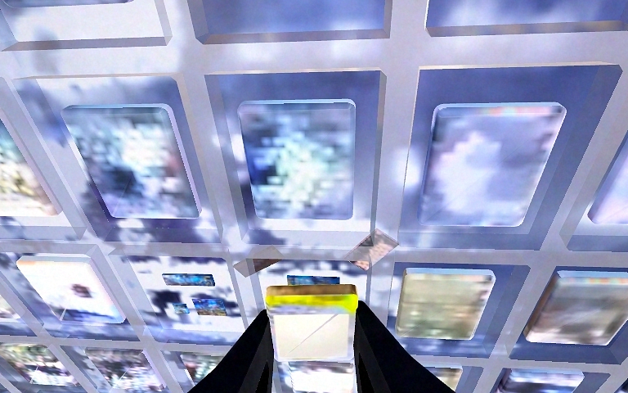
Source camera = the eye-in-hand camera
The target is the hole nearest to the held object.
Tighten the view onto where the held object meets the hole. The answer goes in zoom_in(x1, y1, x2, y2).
zoom_in(220, 153, 460, 393)
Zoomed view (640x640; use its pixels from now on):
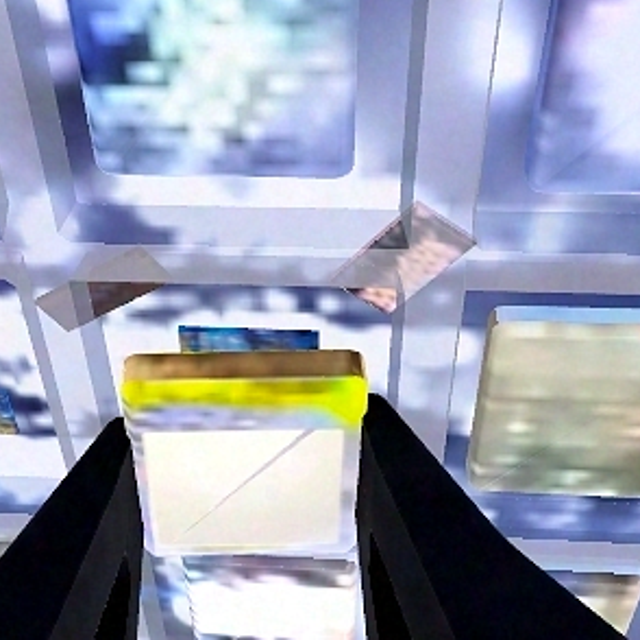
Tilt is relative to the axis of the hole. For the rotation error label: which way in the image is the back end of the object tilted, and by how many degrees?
Right, 5°
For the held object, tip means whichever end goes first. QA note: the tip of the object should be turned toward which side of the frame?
Right
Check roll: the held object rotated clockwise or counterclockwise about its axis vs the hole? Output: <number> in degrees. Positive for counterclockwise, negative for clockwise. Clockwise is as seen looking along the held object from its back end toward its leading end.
-1
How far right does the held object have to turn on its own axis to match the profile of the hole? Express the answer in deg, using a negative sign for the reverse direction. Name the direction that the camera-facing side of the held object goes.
-1
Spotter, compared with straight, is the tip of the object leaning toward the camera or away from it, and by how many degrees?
Away from the camera, 2°
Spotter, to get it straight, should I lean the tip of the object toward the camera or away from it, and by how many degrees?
Toward the camera, 2°
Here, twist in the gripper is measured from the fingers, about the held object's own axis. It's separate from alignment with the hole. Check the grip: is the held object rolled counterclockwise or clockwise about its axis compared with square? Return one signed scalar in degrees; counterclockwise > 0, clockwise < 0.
0
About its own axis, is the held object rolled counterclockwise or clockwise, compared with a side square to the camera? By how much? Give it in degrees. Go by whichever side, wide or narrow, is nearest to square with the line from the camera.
Counterclockwise, 1 degree
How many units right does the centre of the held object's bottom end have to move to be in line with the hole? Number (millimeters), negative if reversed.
-0.5
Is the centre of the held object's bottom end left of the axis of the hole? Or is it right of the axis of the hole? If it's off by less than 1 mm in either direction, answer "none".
none
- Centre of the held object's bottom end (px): (247, 439)
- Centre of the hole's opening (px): (245, 419)
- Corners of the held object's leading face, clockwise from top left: (122, 348), (364, 343), (352, 516), (148, 520)
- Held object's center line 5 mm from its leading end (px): (247, 477)
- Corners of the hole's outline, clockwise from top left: (67, 279), (407, 288), (388, 532), (121, 519)
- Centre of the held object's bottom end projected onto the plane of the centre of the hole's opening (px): (249, 416)
